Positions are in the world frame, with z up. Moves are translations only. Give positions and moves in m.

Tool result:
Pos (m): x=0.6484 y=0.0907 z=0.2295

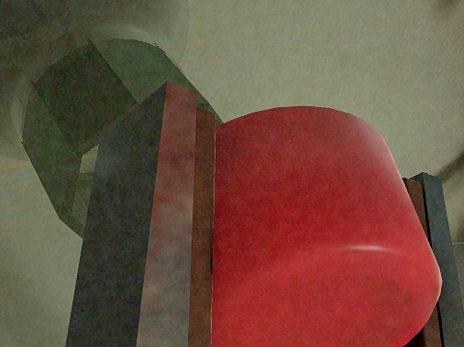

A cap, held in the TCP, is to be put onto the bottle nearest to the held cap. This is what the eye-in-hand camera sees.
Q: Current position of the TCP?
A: x=0.6484 y=0.0907 z=0.2295
